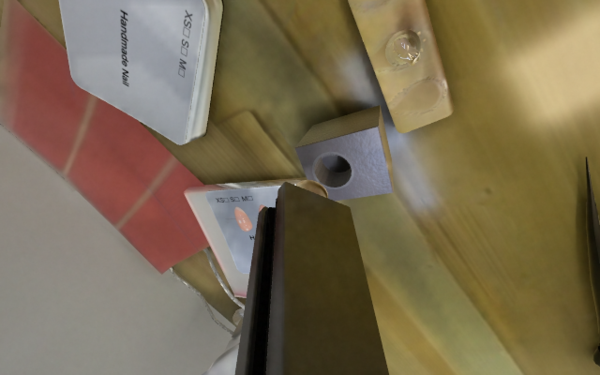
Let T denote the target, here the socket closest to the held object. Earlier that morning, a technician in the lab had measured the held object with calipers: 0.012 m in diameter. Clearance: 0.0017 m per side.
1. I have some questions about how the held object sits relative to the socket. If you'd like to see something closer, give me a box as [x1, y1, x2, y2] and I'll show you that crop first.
[270, 100, 400, 230]
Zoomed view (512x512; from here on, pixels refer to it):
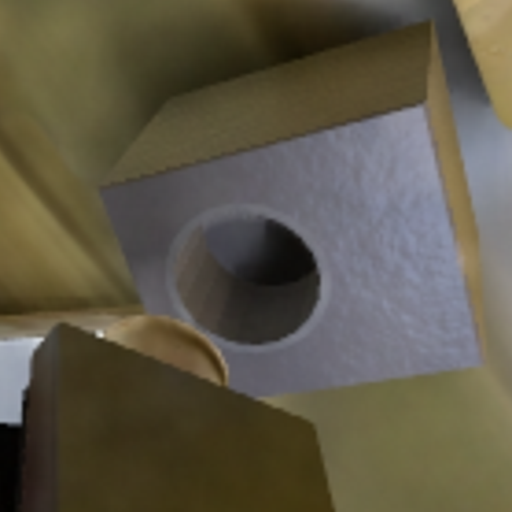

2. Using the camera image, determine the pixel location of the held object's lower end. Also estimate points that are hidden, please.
[160, 371]

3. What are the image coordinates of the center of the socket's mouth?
[245, 281]

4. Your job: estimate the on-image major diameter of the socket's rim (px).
147

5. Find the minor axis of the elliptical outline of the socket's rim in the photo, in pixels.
129

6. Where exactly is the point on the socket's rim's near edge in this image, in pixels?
[273, 218]

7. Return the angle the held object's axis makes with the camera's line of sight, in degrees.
41

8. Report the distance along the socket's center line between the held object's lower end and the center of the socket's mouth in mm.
21.9 mm

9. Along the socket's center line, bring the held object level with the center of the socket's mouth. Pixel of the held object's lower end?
[212, 259]

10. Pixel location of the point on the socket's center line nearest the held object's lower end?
[200, 398]

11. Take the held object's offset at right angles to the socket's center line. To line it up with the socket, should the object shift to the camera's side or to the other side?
the other side

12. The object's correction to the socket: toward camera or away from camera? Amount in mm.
Away from camera, 0.9 mm.
